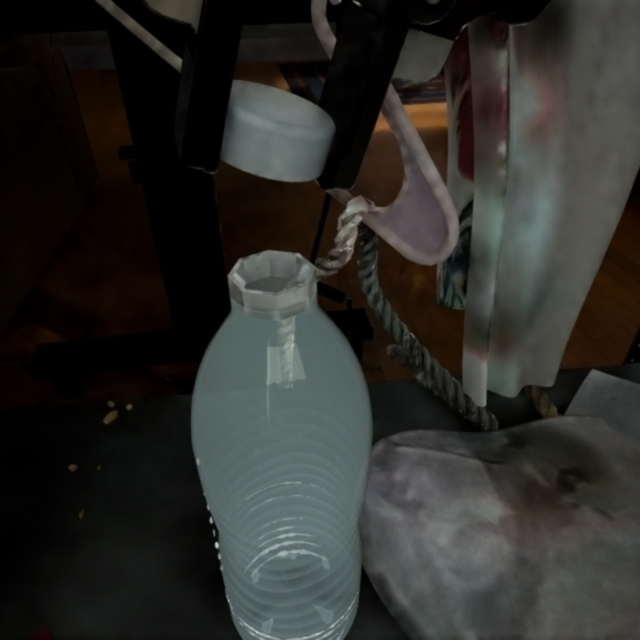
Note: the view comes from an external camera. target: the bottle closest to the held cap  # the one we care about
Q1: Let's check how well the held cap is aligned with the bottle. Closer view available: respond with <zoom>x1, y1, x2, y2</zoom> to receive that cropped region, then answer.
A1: <zoom>110, 60, 430, 380</zoom>
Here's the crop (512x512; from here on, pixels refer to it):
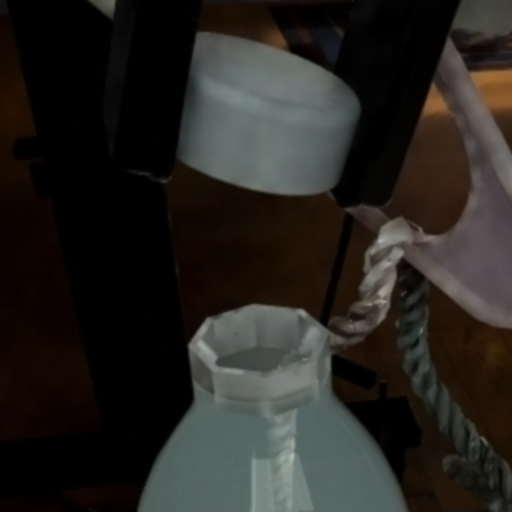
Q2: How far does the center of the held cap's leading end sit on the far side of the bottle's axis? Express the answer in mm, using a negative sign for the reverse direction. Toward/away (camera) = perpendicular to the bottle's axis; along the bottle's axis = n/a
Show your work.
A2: Leading end at (246, 149), bottle at (259, 337)
Gap along the axis ≈ 33.3 mm
Pushed straight on, it lands at (261, 338)
Its miss has a component of 1.0 px closer to the camera
Scale that way ≈ 2.98 px/mm
Offset = 1.0 / 2.98 = 0.3 mm
Final answer: -0.3
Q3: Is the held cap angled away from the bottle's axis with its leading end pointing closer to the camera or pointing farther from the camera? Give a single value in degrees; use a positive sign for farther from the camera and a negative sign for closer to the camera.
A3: 3
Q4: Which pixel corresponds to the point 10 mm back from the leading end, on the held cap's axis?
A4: (262, 83)
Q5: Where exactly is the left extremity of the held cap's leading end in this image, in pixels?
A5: (146, 123)
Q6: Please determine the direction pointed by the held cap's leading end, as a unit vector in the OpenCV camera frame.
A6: [-0.30, 0.76, 0.58]
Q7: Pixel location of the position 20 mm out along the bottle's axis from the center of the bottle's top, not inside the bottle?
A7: (250, 230)
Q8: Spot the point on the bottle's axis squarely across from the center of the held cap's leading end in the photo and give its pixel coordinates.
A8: (243, 148)
